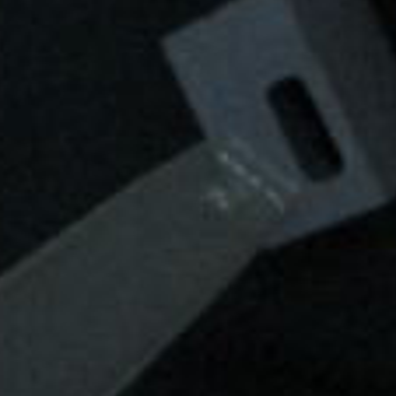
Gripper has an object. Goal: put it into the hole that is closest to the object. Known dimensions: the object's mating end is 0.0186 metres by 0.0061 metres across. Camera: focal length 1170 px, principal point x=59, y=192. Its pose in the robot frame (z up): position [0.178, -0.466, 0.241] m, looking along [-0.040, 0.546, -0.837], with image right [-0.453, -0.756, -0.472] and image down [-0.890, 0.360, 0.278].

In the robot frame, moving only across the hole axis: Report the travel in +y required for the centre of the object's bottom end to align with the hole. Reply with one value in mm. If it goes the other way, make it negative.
-3.3
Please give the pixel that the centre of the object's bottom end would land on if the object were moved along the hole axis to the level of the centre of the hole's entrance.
x=291, y=142
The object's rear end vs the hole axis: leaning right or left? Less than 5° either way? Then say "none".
none
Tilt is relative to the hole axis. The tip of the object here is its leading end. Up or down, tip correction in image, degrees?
Up 4°
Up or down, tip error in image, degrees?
Down 4°
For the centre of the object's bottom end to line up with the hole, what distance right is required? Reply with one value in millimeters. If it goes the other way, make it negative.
2.3
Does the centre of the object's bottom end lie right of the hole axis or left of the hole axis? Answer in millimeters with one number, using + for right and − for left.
-2.3
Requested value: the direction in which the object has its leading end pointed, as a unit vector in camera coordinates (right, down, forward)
[0.41, -0.23, 0.88]
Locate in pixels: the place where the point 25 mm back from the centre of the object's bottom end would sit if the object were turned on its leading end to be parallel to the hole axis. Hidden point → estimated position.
x=199, y=215
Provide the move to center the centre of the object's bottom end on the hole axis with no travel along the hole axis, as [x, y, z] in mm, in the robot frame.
[1.0, -3.3, 0.0]
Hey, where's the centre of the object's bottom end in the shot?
x=256, y=170
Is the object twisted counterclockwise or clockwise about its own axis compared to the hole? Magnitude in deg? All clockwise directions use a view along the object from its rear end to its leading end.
27° counterclockwise
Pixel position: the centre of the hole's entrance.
x=305, y=130
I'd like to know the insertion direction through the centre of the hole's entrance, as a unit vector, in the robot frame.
[0.00, 0.00, -1.00]
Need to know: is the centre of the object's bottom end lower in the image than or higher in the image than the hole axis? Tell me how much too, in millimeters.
2.6 mm lower
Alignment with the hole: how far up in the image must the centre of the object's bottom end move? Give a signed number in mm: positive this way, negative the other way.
2.6
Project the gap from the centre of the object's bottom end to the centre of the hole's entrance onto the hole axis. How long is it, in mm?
19.2 mm
